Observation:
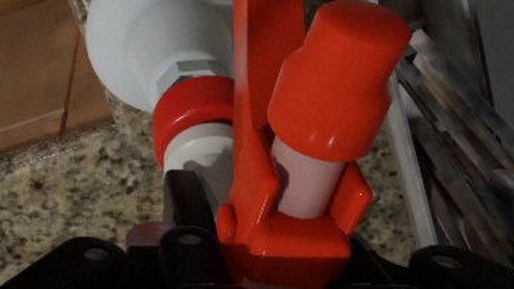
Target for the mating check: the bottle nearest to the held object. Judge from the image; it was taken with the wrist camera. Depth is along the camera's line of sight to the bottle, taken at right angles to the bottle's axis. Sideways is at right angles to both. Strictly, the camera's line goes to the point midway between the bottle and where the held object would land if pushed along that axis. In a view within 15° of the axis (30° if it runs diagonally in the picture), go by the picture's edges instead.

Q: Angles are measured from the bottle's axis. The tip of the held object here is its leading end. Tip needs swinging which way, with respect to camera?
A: Away from the camera.
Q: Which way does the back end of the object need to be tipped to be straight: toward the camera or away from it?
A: The back end needs to be tipped toward the camera.
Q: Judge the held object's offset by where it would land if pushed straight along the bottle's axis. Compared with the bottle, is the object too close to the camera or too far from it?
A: Too close
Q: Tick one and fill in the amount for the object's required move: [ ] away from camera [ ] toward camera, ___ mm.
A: Away from camera, 7.6 mm
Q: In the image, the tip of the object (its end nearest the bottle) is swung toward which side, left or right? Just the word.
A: right
